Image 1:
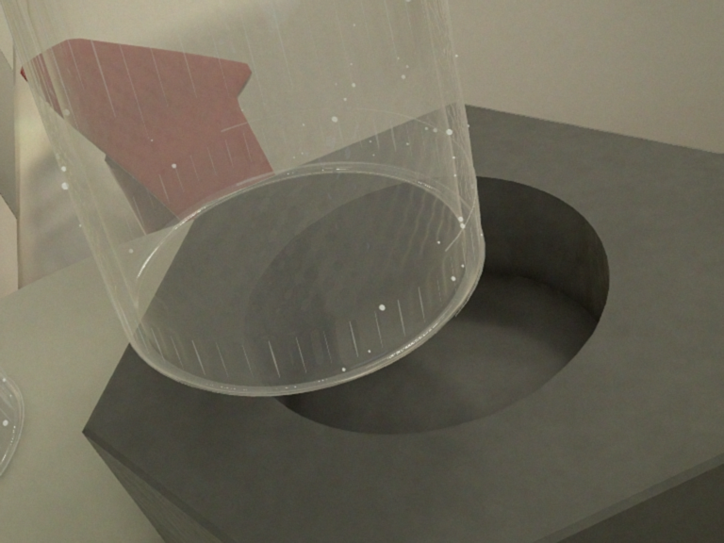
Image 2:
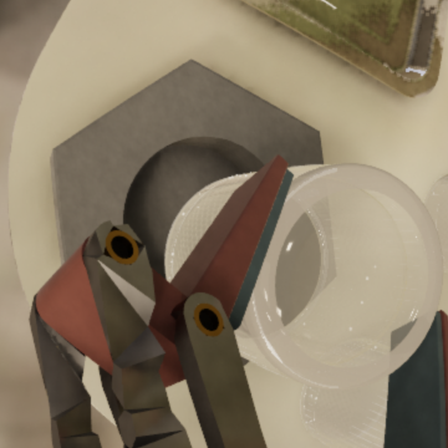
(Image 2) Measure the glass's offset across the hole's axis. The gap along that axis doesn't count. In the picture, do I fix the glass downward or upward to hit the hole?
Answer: Fix it upward in the picture.
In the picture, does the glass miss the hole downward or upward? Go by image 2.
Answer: It misses downward in the picture.
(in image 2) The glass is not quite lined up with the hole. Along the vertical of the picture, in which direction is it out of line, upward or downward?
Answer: Downward
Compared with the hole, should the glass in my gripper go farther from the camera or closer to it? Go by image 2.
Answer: It should go closer to the camera.
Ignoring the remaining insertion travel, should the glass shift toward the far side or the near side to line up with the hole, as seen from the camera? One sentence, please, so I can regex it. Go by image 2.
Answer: It should shift toward the near side.
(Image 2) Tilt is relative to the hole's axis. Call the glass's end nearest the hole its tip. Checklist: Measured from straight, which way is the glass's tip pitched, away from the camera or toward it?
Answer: The tip is pitched 6° away from the camera.
